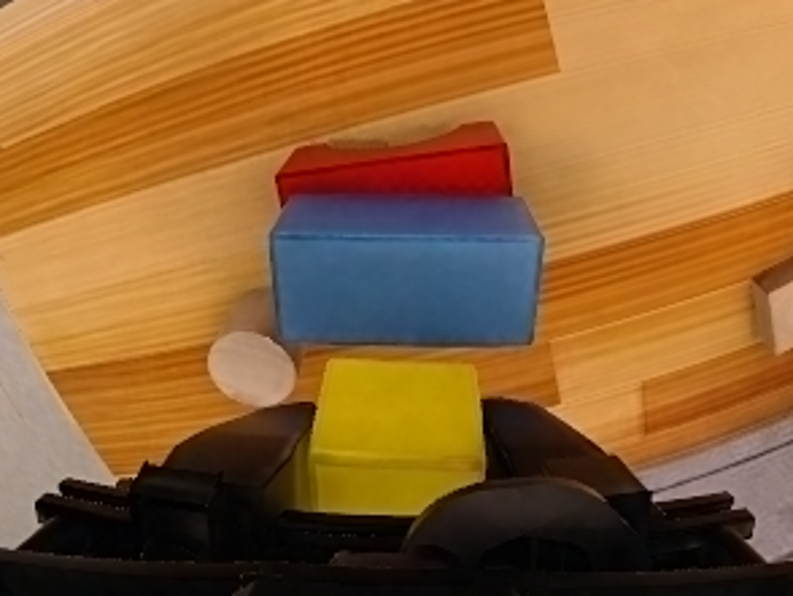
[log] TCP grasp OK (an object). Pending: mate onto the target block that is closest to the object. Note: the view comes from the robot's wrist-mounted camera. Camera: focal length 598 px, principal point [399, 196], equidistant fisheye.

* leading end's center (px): [399, 411]
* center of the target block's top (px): [405, 295]
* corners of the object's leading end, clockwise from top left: [327, 353], [475, 359], [462, 459], [331, 454]
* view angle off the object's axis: 40°
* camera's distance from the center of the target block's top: 13.2 cm
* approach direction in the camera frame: [0.03, -0.33, 0.94]
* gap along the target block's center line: 14.8 mm
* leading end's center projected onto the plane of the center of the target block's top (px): [400, 371]
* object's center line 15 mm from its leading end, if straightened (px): [397, 458]

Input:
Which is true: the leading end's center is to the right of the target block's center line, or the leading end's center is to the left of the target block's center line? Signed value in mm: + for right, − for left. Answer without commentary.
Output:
-0.4

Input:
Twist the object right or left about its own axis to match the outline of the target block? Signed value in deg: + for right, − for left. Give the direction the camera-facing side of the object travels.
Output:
-2

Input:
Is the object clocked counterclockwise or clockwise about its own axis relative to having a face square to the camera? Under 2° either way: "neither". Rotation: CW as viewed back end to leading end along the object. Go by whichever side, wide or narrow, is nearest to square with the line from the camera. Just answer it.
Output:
neither

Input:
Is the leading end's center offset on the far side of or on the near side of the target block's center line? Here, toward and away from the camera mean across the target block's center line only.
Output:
far side
